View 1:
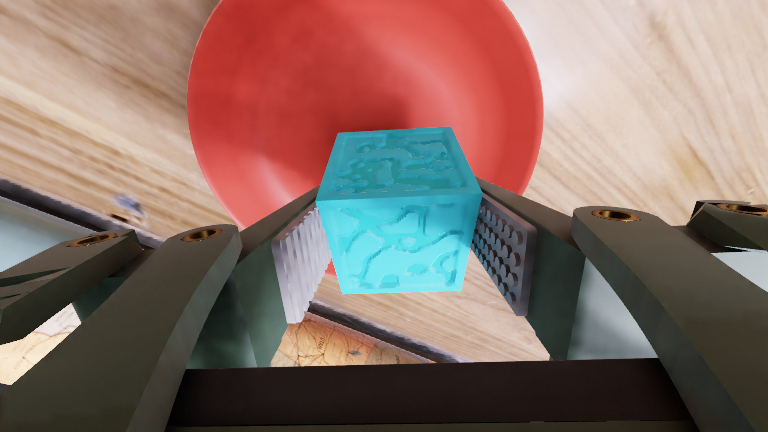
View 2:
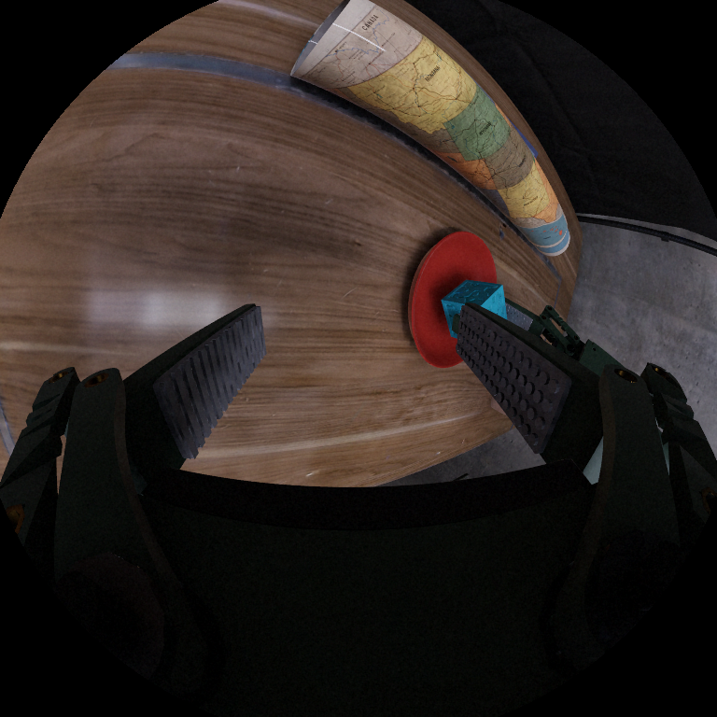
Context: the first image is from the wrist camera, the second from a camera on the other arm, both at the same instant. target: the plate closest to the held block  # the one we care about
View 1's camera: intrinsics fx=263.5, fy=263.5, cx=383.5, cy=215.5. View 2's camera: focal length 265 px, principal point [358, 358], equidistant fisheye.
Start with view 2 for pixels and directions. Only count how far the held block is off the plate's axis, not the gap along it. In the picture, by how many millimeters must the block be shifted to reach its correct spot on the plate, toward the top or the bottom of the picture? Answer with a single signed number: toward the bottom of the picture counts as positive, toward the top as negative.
-7.7 mm
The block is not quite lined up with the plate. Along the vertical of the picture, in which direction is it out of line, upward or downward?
Downward
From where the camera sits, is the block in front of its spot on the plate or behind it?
in front
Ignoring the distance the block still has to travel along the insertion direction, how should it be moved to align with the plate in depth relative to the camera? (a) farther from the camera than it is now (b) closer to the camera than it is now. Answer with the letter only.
a
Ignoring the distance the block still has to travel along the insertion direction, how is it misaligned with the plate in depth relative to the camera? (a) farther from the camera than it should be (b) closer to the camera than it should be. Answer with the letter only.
b
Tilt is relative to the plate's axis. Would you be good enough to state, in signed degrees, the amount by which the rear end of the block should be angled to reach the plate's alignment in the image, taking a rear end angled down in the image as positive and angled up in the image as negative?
+4°
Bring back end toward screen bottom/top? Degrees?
Toward screen bottom, 4°
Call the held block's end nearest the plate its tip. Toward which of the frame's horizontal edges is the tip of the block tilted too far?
Toward the bottom edge
